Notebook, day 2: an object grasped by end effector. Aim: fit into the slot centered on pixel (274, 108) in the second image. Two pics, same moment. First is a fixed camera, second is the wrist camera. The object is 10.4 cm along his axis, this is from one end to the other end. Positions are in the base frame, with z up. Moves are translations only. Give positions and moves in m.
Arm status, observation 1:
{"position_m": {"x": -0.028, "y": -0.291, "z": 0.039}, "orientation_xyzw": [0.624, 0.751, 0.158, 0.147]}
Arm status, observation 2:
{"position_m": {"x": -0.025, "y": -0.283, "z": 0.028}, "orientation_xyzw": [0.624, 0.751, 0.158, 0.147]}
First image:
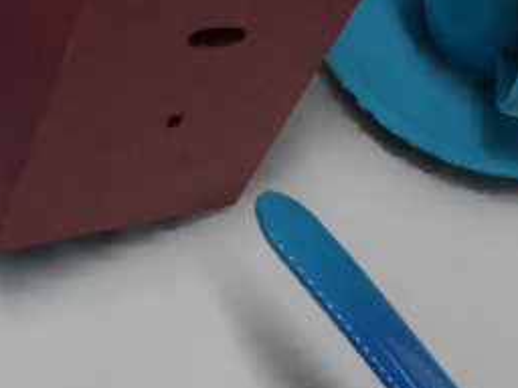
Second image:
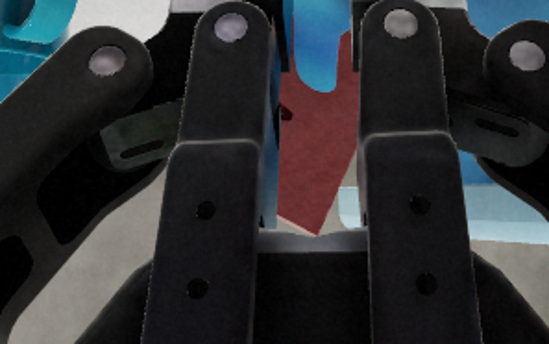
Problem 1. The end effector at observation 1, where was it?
{"x": -0.028, "y": -0.291, "z": 0.039}
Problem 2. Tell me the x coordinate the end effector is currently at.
-0.025 m
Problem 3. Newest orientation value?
[0.624, 0.751, 0.158, 0.147]
